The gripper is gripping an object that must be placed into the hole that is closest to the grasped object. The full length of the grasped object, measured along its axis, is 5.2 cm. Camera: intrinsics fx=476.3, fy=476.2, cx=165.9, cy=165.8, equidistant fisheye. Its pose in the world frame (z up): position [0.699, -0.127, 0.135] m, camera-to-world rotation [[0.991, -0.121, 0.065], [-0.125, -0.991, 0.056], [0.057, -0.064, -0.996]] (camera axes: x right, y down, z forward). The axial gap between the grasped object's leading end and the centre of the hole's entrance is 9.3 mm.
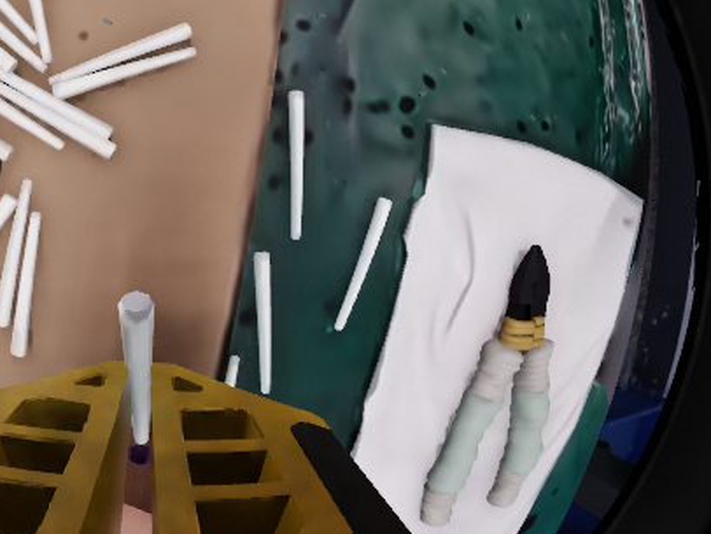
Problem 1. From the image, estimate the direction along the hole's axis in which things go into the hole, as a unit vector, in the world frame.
[-0.19, -0.81, -0.56]

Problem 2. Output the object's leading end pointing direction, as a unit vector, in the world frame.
[-0.09, -0.81, -0.57]

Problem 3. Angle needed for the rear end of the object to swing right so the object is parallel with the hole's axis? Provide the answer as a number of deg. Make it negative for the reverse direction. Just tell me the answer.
+5
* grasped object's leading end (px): (141, 439)
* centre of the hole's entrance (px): (140, 454)
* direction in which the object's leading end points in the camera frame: [-0.02, 0.85, 0.52]
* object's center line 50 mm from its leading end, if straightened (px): (165, 304)
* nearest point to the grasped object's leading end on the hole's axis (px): (143, 438)
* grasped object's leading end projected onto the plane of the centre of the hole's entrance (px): (138, 455)
